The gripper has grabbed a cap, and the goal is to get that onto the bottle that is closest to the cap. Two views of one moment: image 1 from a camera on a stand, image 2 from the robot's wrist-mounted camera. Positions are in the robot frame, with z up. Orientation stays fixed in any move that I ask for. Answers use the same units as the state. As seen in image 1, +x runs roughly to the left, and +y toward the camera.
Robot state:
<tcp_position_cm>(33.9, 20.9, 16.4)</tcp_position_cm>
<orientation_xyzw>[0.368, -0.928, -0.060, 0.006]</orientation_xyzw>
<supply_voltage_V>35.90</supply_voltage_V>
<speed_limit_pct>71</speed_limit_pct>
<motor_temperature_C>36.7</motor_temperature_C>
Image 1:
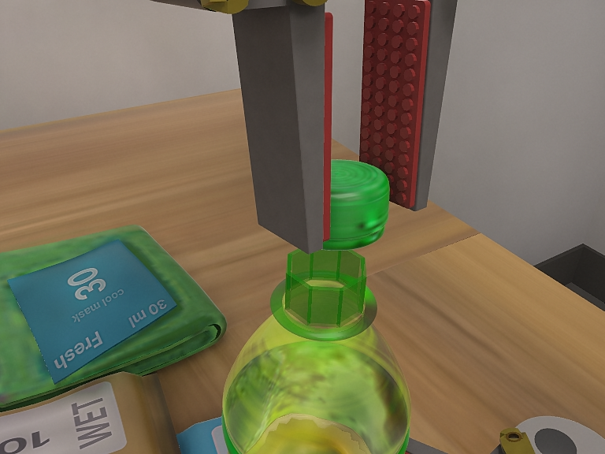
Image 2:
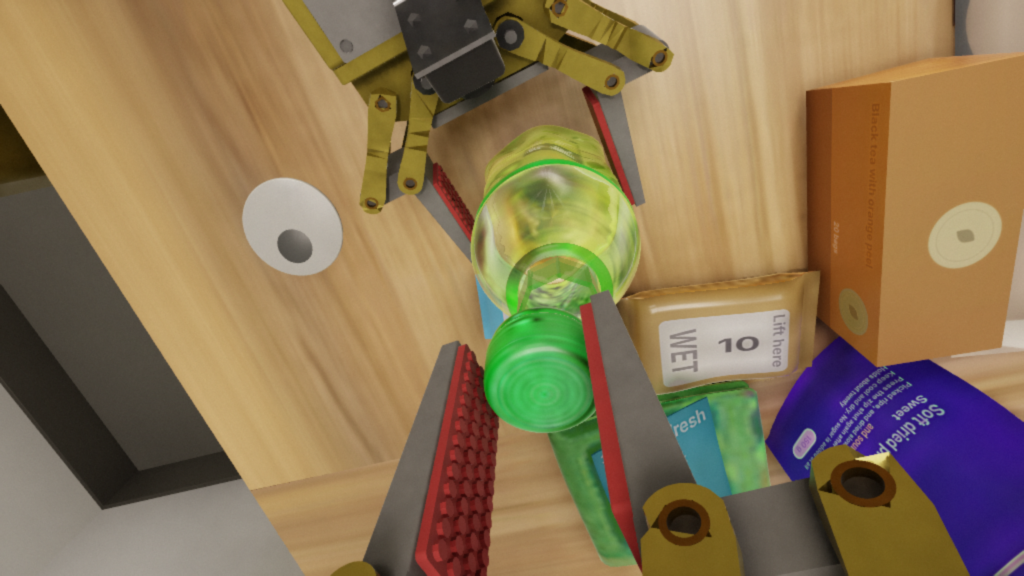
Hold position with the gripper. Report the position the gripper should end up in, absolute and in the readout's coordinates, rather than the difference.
(33.9, 20.9, 16.4)
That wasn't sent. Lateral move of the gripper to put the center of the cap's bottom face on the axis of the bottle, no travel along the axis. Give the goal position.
(34.1, 21.8, 16.4)
